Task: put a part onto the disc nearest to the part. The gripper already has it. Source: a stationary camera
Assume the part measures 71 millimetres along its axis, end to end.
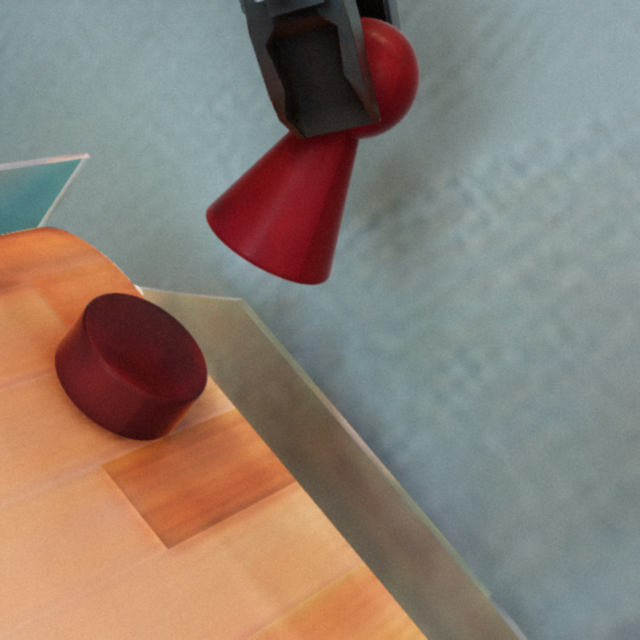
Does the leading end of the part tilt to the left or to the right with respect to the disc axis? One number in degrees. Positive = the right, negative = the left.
+9
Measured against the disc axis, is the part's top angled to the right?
no
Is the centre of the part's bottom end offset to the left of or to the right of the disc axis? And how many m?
right, 0.0081 m
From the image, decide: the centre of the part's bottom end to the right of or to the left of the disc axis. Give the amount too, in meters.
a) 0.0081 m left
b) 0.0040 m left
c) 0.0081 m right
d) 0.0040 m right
c
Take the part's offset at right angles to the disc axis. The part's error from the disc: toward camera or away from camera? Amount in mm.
Away from camera, 24.1 mm.
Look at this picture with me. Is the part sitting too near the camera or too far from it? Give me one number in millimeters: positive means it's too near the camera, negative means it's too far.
-24.1 mm
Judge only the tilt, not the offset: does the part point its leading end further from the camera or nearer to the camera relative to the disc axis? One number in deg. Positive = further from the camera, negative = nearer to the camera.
-10
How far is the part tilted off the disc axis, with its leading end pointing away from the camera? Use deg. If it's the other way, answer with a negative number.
-10
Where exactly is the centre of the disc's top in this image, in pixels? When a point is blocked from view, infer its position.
(148, 345)
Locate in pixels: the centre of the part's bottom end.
(266, 246)
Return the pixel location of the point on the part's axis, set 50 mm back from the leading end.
(353, 92)
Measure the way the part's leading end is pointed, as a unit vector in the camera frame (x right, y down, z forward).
[-0.48, 0.81, 0.35]
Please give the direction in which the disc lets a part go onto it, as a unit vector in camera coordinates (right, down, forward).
[-0.58, 0.65, 0.50]
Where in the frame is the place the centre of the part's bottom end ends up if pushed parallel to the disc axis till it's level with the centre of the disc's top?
(200, 326)
